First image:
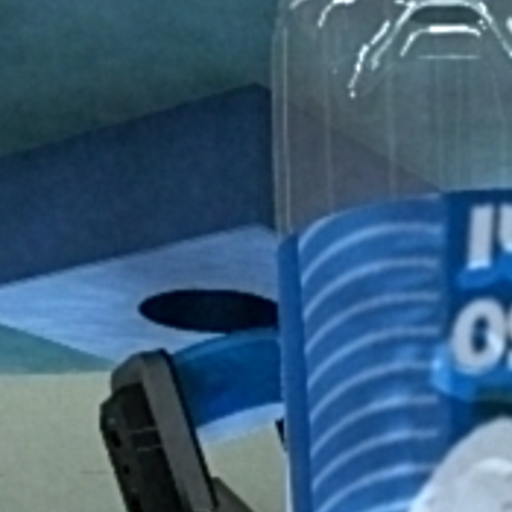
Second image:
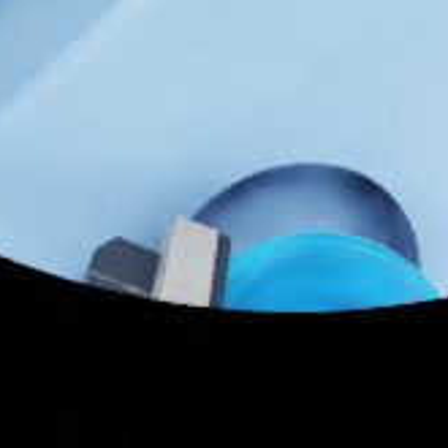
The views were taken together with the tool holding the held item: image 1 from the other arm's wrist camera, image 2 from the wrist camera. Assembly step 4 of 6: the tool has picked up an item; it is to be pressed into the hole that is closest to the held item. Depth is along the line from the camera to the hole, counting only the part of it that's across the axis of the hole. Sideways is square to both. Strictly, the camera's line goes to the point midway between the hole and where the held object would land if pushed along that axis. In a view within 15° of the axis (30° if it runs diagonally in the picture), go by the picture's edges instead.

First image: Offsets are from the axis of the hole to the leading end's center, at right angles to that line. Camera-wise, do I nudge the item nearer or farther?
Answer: farther
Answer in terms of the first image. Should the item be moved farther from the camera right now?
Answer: Yes
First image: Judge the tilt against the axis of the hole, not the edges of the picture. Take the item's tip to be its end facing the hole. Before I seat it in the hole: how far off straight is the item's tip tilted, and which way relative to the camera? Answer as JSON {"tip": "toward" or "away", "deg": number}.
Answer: {"tip": "toward", "deg": 2}
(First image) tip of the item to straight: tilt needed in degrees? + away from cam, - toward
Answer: +2°
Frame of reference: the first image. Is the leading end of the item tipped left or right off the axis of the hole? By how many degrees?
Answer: 19° left
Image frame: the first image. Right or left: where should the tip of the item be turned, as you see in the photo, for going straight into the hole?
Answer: right
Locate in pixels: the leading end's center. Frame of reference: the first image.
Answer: (212, 352)
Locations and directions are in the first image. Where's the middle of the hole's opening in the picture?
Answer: (212, 311)
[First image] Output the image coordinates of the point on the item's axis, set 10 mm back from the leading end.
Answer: (226, 393)
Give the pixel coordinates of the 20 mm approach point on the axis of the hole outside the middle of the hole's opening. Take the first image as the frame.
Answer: (212, 397)
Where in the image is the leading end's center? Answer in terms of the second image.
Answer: (318, 356)
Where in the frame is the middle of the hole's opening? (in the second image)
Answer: (290, 292)
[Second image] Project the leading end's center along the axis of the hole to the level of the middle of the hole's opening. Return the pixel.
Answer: (290, 313)
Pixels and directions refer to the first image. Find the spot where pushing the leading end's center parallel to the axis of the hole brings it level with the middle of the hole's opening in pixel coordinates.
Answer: (212, 307)
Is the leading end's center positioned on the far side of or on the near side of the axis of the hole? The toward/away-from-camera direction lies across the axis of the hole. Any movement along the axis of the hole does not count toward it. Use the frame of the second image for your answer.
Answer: far side
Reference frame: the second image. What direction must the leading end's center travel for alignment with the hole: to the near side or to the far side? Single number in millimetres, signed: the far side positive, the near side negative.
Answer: -2.6
